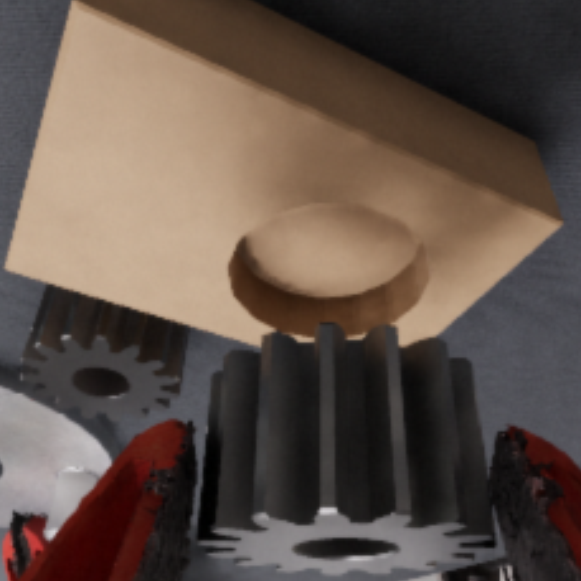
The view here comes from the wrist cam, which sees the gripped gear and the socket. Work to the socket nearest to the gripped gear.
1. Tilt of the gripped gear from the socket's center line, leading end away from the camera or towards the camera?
Towards
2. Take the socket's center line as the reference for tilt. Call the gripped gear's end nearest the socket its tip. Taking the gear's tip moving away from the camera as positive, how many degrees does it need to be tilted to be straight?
8°
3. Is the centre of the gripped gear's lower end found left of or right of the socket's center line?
Right
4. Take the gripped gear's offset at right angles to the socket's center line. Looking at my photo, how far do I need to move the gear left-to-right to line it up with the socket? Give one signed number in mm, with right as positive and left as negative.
-2 mm
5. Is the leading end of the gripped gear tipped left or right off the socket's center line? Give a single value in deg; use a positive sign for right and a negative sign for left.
1
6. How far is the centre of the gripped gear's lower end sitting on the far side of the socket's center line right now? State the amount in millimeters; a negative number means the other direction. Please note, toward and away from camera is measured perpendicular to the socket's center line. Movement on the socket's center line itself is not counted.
-15
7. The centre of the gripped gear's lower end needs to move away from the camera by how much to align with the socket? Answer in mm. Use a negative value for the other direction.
15
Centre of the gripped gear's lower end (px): (342, 385)
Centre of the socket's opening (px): (328, 278)
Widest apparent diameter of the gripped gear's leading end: 262 px
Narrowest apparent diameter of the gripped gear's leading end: 110 px
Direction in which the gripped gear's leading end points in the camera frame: [0.01, -0.84, 0.53]
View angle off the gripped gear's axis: 66 degrees
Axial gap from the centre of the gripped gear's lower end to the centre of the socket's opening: 37 mm
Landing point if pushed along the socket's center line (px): (336, 229)
